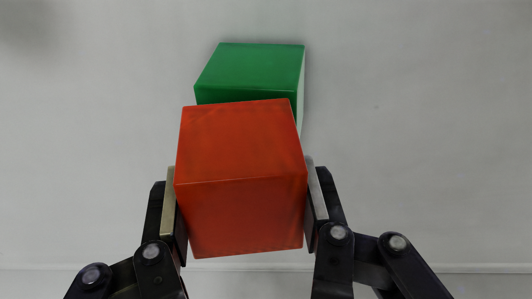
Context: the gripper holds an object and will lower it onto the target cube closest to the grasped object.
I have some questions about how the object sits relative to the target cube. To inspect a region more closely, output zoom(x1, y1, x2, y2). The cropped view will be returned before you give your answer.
zoom(130, 50, 350, 270)
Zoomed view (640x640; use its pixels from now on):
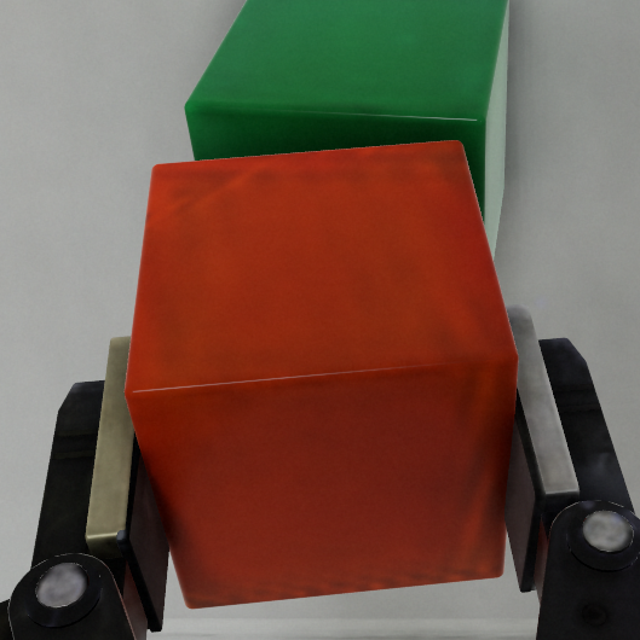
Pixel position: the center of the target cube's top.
(340, 231)
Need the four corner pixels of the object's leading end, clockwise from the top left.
(150, 160), (462, 136), (459, 353), (197, 377)
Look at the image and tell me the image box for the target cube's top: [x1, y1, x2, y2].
[179, 103, 486, 343]
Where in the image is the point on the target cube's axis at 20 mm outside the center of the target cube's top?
(316, 305)
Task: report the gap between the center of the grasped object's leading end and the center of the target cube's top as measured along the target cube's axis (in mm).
7.4 mm
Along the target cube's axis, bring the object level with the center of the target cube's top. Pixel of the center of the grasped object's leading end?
(328, 240)
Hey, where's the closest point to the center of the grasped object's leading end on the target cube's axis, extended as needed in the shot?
(332, 257)
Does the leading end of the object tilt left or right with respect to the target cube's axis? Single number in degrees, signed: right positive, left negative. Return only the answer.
-14.4
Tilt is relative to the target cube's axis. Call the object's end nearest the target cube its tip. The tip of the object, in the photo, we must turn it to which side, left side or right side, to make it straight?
right
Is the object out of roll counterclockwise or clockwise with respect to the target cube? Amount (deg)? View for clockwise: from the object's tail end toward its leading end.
Clockwise, 0.9 deg
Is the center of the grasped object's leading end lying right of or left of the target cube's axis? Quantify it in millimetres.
Left, 1.6 mm
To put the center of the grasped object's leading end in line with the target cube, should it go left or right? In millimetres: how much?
Right, 1.6 mm
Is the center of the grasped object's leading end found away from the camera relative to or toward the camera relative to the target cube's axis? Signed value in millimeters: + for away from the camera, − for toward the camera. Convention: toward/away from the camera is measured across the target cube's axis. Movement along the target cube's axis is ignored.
3.0
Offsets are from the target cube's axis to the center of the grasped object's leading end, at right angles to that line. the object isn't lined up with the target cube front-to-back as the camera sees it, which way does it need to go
forward, toward the camera
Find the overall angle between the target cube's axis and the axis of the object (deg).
14.8 deg
